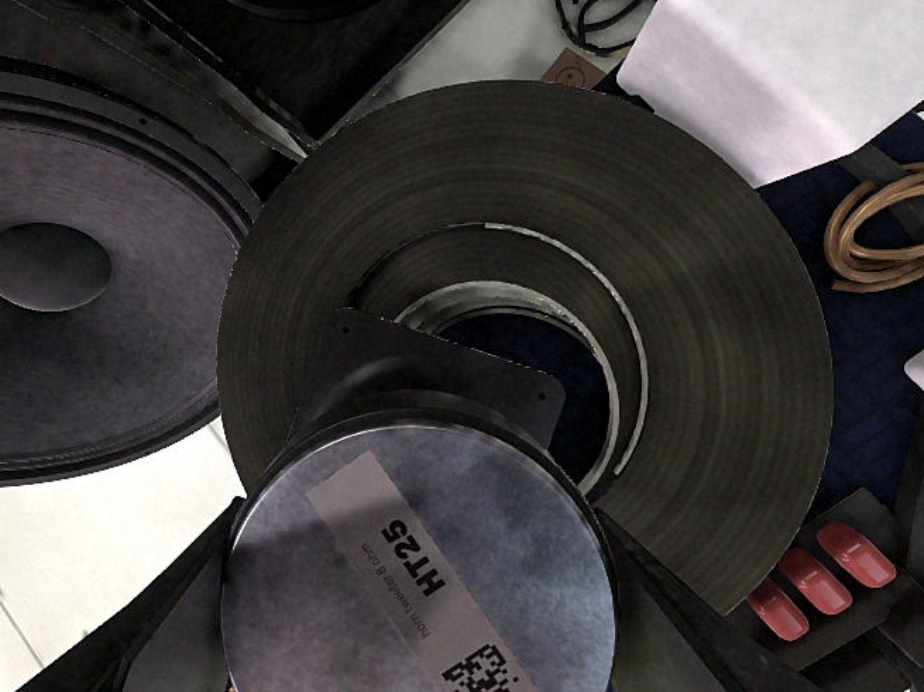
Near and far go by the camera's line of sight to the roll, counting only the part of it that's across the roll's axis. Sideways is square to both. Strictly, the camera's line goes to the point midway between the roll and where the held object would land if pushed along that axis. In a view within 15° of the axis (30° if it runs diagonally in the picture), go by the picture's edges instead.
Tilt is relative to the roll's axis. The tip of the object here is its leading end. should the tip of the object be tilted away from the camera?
no
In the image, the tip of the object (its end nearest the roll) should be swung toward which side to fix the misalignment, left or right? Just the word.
right
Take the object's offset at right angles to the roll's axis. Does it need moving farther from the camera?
No.
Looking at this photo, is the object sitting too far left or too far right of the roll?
It's sitting too far left.
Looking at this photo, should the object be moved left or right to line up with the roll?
It should be moved right.
